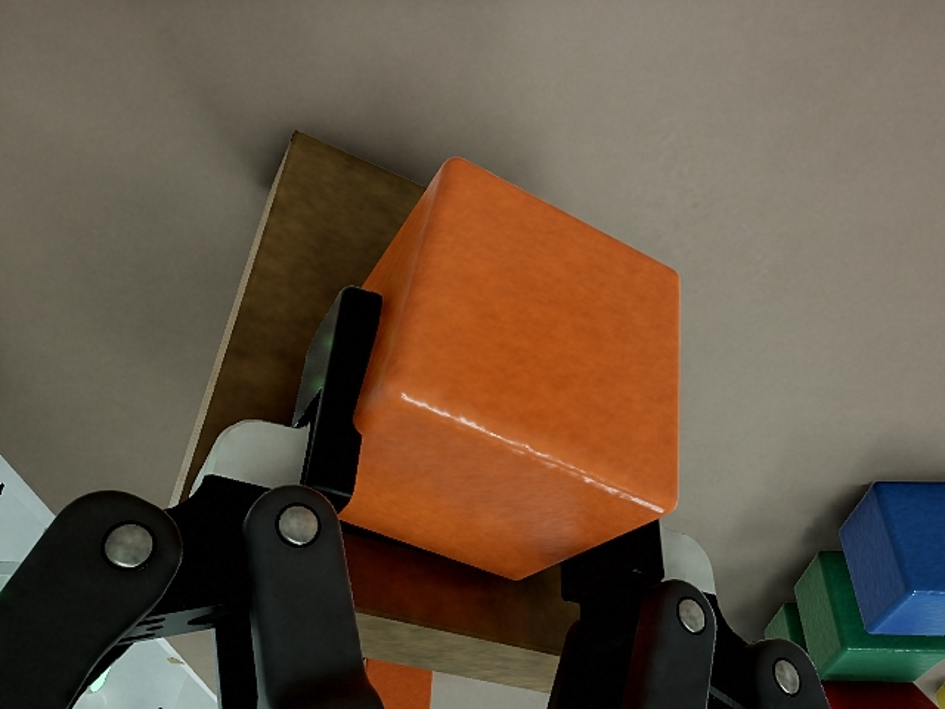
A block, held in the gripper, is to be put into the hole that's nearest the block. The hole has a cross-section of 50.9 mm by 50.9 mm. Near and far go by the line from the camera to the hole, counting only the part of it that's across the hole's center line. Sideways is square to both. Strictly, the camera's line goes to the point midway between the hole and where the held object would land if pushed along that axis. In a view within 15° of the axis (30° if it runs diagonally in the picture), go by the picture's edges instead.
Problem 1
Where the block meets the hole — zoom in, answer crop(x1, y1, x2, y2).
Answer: crop(230, 159, 780, 709)
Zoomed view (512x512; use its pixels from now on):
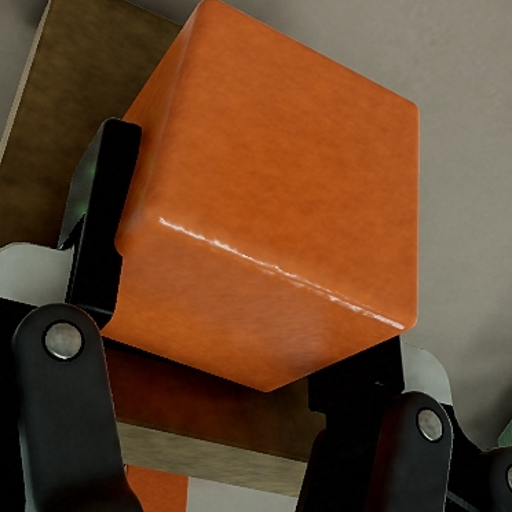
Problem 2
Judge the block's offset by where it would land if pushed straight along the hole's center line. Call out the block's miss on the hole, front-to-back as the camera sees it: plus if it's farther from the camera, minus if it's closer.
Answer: -2.6 mm
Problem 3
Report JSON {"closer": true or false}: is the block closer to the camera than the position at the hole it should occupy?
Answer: {"closer": true}
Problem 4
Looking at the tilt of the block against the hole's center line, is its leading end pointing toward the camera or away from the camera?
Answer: Away
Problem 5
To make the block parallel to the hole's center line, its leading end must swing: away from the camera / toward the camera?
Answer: Toward
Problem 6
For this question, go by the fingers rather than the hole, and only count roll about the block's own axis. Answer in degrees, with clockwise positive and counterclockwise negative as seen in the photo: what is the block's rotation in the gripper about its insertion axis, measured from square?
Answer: +6°
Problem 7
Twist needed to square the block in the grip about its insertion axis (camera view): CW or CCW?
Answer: CCW
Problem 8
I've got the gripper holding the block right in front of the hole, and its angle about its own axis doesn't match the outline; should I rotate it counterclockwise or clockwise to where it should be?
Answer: Rotate it 5° counterclockwise.
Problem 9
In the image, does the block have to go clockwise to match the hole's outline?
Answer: No.
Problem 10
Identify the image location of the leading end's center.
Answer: (188, 256)
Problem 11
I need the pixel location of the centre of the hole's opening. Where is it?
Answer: (188, 260)
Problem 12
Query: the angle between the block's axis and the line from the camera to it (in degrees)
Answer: 34
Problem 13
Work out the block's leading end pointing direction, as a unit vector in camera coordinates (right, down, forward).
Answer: [-0.46, 0.45, 0.77]
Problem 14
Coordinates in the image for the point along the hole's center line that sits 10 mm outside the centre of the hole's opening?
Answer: (208, 239)
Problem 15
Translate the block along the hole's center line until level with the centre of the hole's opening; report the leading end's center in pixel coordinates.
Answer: (180, 265)
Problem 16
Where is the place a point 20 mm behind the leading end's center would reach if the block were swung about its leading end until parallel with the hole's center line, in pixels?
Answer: (231, 211)
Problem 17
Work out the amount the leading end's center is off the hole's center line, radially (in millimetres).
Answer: 2.7
